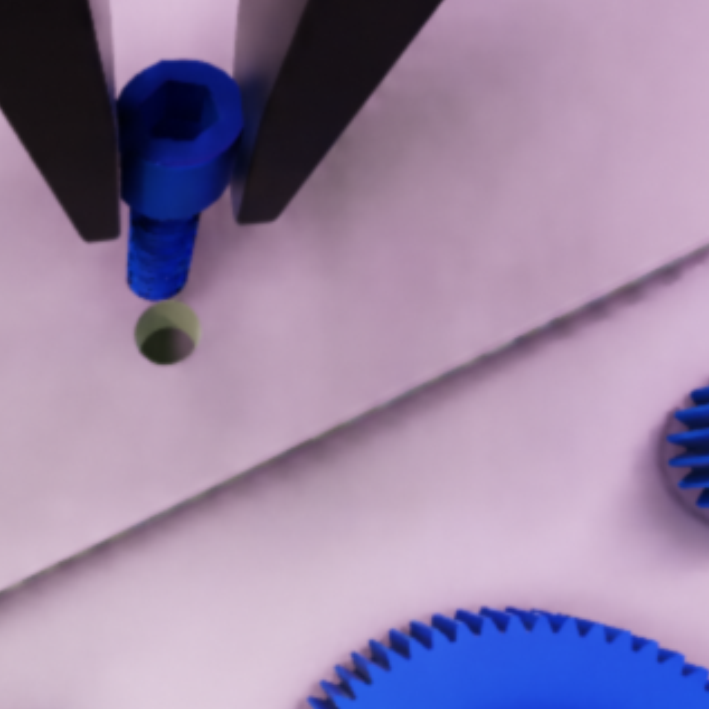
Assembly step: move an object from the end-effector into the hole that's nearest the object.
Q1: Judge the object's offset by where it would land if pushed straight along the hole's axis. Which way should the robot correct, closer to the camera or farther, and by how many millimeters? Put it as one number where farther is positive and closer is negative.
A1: -6.8 mm

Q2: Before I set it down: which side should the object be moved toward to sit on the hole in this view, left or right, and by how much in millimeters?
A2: Right, 1.1 millimeters

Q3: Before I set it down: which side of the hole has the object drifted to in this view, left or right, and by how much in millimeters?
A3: Left, 1.1 millimeters

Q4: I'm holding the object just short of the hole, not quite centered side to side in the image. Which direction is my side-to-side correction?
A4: Rightward.

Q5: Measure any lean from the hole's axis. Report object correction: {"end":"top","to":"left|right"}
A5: {"end":"top","to":"left"}

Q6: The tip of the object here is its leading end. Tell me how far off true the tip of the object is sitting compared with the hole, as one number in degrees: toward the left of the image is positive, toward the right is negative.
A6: 6.6°

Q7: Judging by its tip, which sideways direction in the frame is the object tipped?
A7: Left

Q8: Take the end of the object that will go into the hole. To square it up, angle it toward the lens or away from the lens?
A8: Away from the lens
